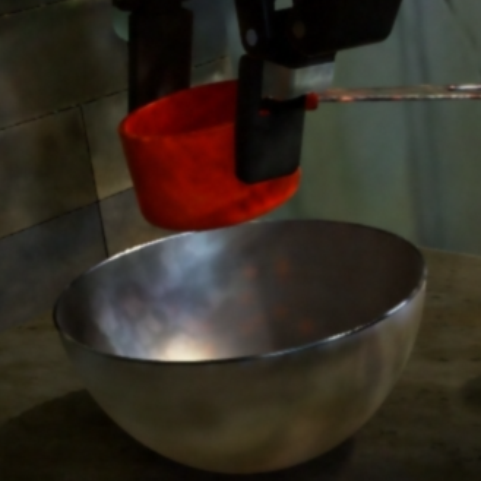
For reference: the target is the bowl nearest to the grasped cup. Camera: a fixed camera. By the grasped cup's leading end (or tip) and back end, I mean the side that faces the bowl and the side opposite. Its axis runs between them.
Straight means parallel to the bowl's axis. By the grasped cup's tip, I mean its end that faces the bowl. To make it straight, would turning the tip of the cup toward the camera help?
Yes

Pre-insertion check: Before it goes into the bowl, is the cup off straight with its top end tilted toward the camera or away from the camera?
Its top end is tilted 4° toward the camera.

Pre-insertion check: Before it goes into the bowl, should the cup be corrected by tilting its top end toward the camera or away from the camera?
Its top end should be tilted 4° away from the camera.

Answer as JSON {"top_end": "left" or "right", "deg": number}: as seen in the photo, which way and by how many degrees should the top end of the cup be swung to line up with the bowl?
{"top_end": "right", "deg": 5}

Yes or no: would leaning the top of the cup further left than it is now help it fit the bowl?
no
